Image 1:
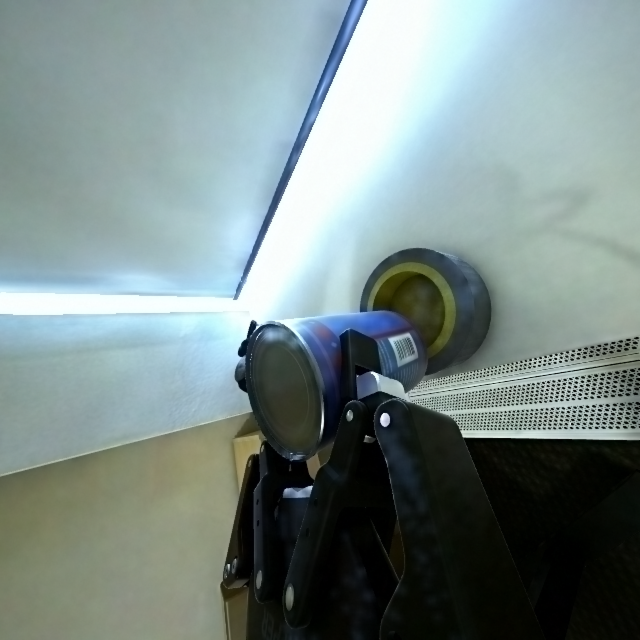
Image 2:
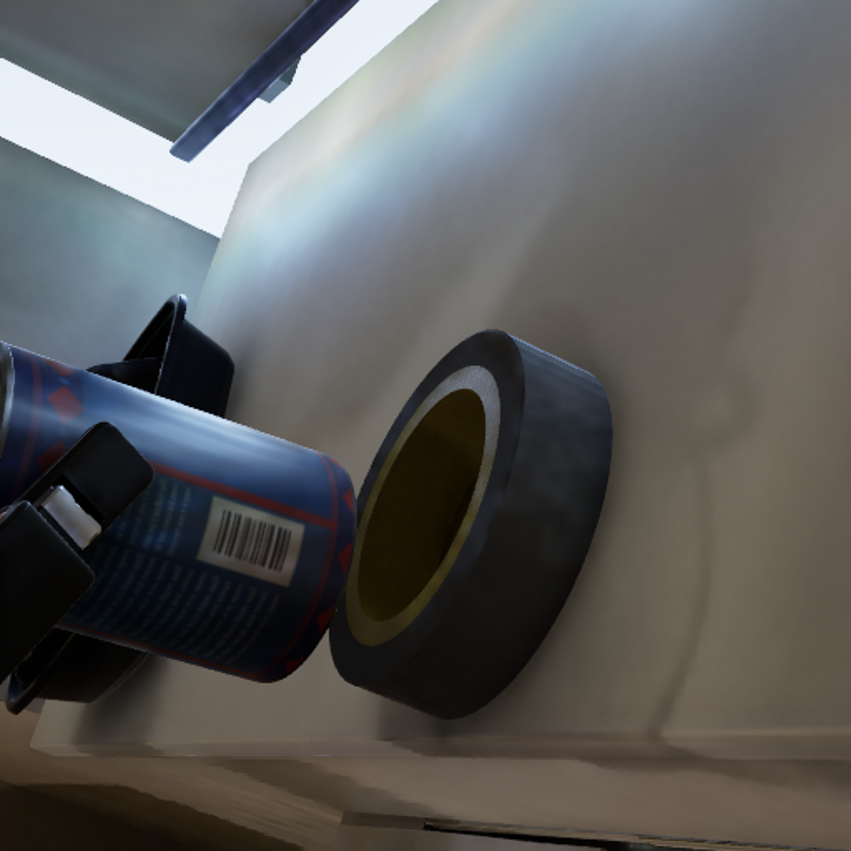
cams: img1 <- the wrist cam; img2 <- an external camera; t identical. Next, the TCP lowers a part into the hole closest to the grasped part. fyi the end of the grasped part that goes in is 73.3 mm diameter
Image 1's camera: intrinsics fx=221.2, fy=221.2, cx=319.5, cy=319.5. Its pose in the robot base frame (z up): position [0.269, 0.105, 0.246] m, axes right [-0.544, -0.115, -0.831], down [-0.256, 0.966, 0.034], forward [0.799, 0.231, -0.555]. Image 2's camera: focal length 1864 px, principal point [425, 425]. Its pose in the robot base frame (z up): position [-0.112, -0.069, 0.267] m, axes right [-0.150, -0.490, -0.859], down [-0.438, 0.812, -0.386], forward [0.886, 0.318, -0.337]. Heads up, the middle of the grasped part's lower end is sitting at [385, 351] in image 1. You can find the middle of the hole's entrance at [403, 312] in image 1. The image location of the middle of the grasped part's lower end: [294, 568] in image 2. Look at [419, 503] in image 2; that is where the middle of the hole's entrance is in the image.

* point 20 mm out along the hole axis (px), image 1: [389, 313]
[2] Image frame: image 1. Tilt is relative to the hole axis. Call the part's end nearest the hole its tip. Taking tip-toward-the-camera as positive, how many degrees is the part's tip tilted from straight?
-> -9 degrees
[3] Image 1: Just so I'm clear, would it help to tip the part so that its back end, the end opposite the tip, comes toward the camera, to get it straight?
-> No
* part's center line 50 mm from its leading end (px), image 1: [350, 363]
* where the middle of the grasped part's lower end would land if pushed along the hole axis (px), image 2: [373, 600]
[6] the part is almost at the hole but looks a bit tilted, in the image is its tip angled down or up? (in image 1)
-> its tip is angled up.
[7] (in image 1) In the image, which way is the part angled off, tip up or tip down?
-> Tip up
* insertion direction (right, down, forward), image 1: [0.83, -0.03, 0.56]
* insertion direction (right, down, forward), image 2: [0.86, 0.39, 0.34]
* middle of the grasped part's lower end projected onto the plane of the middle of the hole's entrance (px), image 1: [405, 348]
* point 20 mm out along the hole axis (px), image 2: [364, 479]
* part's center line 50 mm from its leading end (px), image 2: [151, 524]
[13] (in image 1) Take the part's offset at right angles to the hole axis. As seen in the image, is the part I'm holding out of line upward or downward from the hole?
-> downward
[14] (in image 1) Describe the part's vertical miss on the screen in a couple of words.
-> Too far down
